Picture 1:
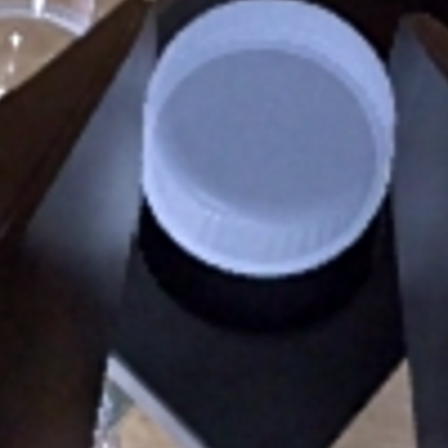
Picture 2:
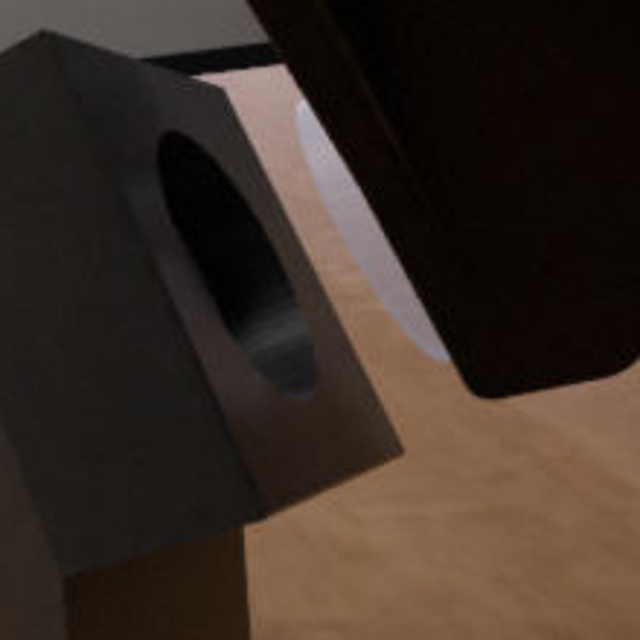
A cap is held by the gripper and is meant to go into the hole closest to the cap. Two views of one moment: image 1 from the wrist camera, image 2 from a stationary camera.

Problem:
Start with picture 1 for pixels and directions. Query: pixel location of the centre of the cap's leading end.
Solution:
(263, 151)

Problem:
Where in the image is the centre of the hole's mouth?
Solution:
(260, 209)

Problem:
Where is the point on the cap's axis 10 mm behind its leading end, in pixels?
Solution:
(269, 117)

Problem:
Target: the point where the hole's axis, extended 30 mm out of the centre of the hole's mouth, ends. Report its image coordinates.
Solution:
(278, 113)

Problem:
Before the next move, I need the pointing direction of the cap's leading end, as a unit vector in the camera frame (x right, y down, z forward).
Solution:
[-0.07, 0.46, 0.88]

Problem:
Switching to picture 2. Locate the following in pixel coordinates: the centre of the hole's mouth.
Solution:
(237, 260)

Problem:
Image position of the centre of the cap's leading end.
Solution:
(373, 226)

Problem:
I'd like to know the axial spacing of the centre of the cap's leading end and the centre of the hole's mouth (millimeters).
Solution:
12.8 mm

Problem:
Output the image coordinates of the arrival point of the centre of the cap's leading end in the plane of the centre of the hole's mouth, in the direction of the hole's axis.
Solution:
(251, 274)

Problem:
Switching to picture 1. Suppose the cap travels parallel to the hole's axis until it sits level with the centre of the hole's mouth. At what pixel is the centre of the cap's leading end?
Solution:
(257, 188)

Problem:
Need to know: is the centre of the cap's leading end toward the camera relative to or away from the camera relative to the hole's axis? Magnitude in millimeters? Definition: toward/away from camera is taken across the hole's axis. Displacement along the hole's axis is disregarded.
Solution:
Away, 2.5 mm

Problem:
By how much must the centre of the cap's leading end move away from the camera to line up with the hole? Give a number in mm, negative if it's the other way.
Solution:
-2.5
